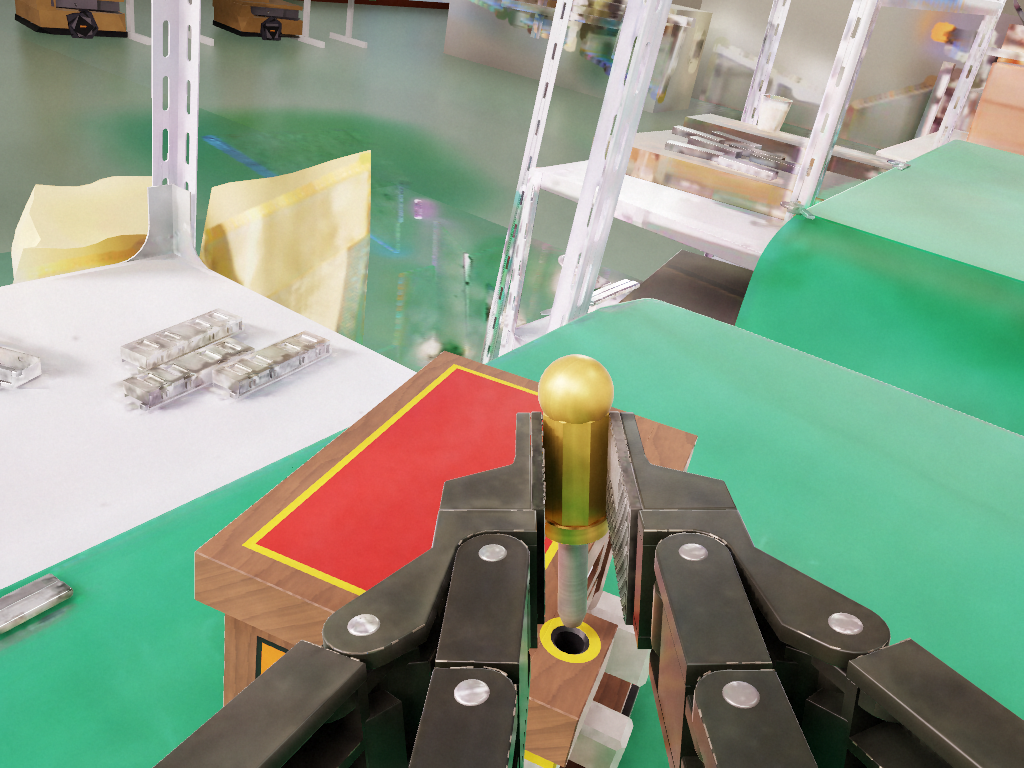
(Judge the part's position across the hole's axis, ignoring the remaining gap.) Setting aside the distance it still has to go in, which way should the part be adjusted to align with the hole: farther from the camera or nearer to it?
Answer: Nearer

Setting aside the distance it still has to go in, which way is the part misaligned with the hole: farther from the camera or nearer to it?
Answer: Farther

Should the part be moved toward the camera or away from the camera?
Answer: toward the camera

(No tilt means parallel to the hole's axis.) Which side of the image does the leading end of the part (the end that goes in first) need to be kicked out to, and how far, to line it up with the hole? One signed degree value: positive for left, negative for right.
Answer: 11°

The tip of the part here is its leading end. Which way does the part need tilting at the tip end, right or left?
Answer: Left
